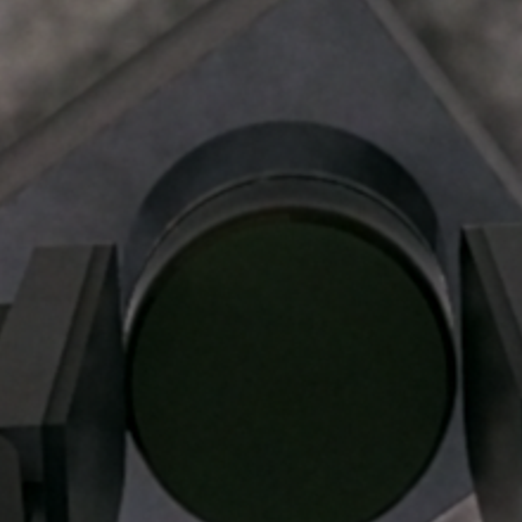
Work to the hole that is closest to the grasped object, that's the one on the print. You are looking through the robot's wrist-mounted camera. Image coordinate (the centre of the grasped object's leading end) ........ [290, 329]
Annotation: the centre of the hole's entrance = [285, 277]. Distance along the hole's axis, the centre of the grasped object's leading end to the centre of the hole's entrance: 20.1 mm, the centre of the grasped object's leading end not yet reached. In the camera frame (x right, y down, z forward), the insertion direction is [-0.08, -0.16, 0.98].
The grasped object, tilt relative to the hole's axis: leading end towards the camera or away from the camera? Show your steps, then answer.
If it were straight, the grasped object would be seen about 25° from end-on
It's seen about 14° from end-on
Its rear end leans 25 - 14 = 11° towards the camera, so its leading end points away from the camera
Answer: Away
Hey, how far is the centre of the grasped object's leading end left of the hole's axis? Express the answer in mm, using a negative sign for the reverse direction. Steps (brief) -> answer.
Leading end at [290, 329], hole at [285, 277]
Gap along the axis ≈ 20.1 mm
Pushed straight in, it lands at [285, 249]
Its miss has a component of 1.6 px right
Scale that way ≈ 9.15 px/mm
Offset = 1.6 / 9.15 = 0.2 mm
Answer: -0.2
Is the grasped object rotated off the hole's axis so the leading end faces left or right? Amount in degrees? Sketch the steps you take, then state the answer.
Leading end at [290, 329]
10 mm back along its center line: [290, 356]
If it were straight, that would be at [293, 377]
The difference has a component of 1.7 px left
At about 10.82 px/mm, that's 1.7 / 10.82 = 0.2 mm
Its rear end leans asin(0.2 / 10) = 1° that way, so its leading end points right
Answer: Right, 1°
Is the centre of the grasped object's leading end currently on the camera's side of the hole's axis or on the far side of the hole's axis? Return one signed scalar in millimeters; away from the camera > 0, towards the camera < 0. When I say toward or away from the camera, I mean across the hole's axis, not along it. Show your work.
Leading end at [290, 329], hole at [285, 277]
Gap along the axis ≈ 20.1 mm
Pushed straight in, it lands at [285, 249]
Its miss has a component of 27.9 px towards the camera
Scale that way ≈ 8.64 px/mm
Offset = 27.9 / 8.64 = 3.2 mm
Answer: -3.2
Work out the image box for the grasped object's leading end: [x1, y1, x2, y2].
[129, 168, 449, 492]
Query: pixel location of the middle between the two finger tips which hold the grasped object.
[293, 372]
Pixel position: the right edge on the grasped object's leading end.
[450, 318]
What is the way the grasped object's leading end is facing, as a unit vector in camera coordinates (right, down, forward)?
[-0.05, 0.04, 1.00]
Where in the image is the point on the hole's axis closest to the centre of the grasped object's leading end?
[290, 360]
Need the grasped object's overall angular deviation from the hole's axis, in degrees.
11°
